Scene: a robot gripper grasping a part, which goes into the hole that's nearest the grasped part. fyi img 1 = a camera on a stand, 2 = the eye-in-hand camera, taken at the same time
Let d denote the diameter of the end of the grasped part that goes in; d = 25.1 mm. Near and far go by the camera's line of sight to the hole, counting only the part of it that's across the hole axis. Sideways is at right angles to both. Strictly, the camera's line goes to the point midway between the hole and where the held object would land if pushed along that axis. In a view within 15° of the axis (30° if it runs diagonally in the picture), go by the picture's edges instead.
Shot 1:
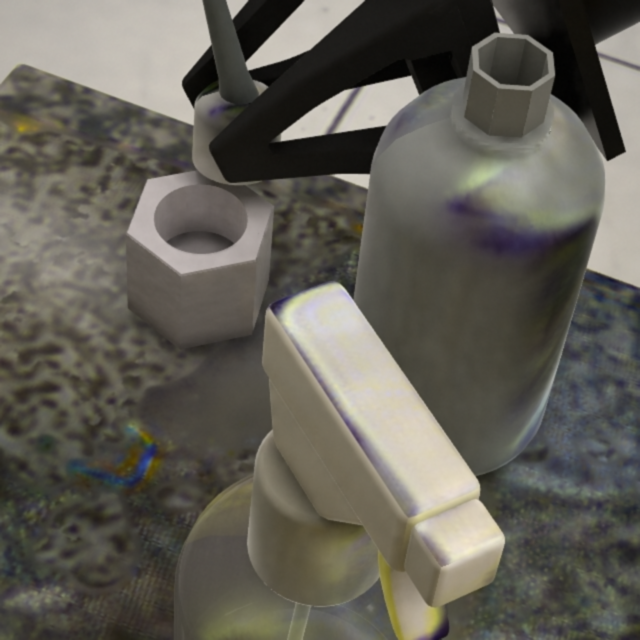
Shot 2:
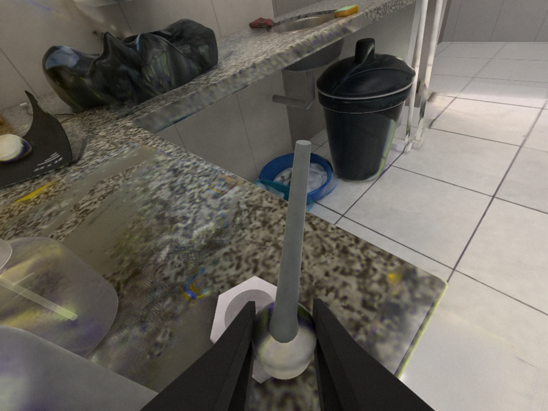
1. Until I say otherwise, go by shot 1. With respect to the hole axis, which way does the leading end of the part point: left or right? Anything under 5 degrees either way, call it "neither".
neither
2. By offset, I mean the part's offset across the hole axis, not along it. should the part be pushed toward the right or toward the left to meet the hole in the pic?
toward the left
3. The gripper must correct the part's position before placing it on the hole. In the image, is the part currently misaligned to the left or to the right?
To the right
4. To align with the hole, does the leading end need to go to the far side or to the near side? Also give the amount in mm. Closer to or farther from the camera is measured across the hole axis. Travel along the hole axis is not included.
near side, 21 mm
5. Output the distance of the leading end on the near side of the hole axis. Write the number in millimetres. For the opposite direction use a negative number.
-21
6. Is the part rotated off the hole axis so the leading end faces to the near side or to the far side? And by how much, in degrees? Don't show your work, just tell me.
near side, 9.1 degrees
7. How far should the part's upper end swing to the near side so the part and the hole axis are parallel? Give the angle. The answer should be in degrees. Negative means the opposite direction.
9.1
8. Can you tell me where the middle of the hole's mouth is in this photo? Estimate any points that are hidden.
(200, 218)
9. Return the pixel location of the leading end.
(235, 158)
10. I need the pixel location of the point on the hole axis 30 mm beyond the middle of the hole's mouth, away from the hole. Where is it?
(202, 143)
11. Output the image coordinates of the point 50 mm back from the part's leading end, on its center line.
(246, 9)
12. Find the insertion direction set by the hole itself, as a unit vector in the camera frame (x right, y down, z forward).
[-0.07, 0.63, 0.78]
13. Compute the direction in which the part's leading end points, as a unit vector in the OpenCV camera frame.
[-0.09, 0.74, 0.66]
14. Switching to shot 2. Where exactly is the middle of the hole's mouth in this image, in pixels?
(250, 314)
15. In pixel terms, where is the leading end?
(283, 344)
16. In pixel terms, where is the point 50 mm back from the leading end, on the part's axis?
(284, 297)
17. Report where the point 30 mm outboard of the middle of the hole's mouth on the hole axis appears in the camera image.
(234, 282)
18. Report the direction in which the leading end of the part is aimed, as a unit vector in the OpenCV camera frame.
[0.03, 0.67, 0.74]
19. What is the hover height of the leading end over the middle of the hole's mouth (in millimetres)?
3 mm
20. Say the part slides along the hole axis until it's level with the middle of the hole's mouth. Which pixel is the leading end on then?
(284, 347)
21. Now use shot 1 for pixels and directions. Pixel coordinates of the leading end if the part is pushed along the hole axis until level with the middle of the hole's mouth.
(235, 166)
